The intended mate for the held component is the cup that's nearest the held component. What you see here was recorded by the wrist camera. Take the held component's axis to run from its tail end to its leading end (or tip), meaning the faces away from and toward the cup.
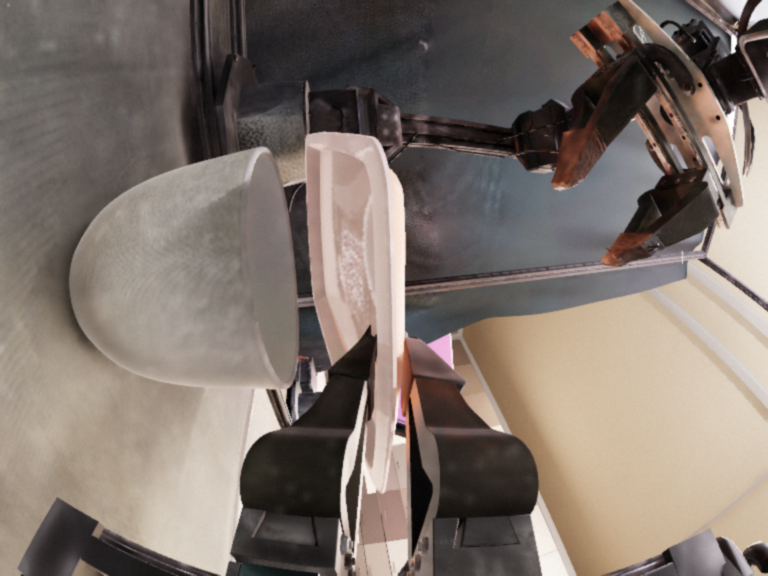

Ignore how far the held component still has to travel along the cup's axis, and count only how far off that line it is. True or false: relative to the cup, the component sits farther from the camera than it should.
True
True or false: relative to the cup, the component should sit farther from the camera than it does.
False
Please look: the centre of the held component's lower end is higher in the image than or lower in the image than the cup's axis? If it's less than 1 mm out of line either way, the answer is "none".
lower
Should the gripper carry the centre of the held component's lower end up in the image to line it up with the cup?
yes
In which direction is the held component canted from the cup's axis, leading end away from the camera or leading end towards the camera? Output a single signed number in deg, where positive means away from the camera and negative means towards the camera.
-10
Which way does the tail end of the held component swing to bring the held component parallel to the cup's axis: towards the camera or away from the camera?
towards
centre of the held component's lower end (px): (324,266)
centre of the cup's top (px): (279,266)
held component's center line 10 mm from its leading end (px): (341,264)
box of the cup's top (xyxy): [245, 146, 299, 389]
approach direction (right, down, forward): [-0.99, 0.10, -0.11]
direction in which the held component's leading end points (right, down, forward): [-0.95, 0.11, -0.28]
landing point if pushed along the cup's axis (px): (286,270)
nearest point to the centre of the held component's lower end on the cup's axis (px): (321,262)
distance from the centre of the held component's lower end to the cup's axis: 20.1 mm
